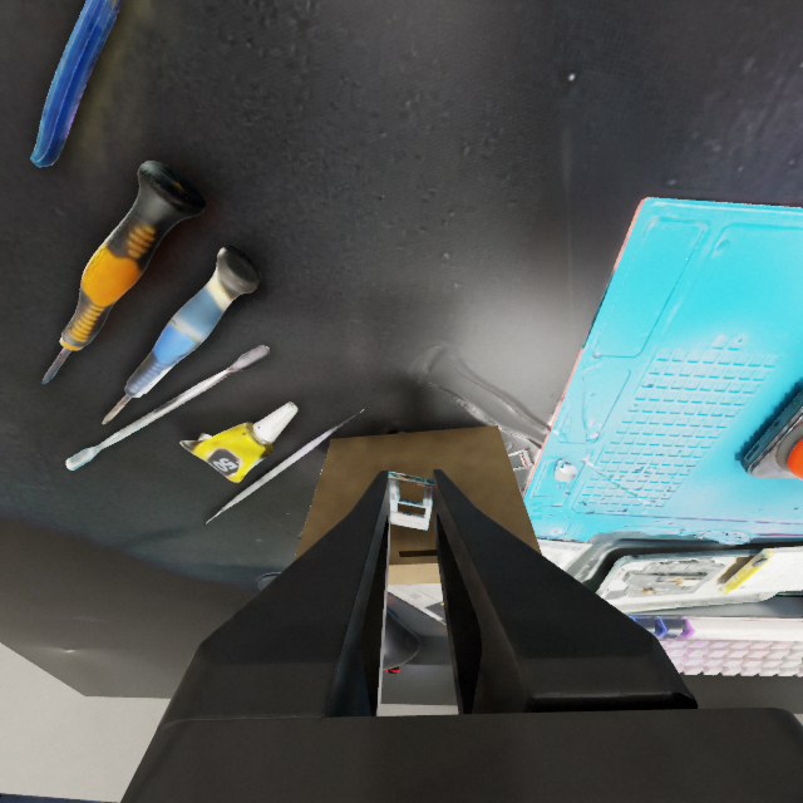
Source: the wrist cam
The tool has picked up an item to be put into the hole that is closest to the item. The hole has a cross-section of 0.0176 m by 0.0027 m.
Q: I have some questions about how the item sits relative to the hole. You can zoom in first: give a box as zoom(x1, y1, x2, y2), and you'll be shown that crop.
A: zoom(340, 420, 510, 590)
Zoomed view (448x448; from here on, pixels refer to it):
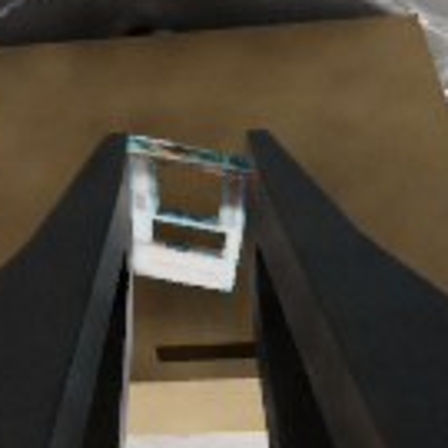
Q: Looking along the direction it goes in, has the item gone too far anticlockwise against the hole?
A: No
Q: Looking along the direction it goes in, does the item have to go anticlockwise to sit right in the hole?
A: Yes
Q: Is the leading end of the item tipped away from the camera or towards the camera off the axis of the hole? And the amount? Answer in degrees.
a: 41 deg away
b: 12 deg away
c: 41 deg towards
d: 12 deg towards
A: b
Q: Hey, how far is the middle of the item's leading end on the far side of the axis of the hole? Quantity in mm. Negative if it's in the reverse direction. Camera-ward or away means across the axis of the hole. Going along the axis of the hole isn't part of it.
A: 8.8
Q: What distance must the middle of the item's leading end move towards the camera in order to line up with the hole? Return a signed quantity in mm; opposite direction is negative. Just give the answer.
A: 8.8
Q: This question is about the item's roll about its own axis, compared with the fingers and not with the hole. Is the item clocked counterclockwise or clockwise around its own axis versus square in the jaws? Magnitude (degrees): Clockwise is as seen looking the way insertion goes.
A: 12 deg clockwise
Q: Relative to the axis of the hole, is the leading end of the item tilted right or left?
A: left
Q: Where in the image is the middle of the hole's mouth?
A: [210, 352]
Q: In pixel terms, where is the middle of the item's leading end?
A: [182, 279]
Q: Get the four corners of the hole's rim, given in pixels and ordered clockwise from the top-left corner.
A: [154, 346], [266, 341], [268, 357], [153, 362]
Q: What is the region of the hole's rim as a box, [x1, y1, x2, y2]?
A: [153, 341, 268, 362]
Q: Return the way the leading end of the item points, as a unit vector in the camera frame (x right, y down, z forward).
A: [-0.02, 0.70, 0.71]
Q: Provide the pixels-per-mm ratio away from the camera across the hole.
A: 6.1
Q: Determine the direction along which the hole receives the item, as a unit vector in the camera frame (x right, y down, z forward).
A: [0.13, 0.82, 0.56]
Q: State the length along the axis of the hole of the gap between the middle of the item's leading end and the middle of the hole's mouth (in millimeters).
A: 6.9
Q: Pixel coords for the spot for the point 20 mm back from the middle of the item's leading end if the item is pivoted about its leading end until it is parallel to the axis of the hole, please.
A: [166, 196]
